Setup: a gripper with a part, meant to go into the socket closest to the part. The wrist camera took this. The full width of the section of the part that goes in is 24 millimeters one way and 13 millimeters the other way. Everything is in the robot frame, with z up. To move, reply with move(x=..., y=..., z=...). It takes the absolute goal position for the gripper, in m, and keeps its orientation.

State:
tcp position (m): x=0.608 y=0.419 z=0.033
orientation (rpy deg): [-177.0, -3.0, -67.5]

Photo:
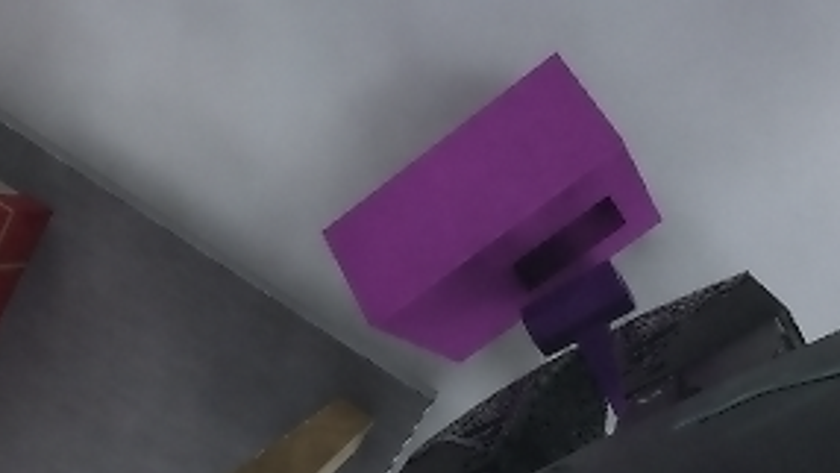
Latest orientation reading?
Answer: [-177.0, -3.0, -67.5]
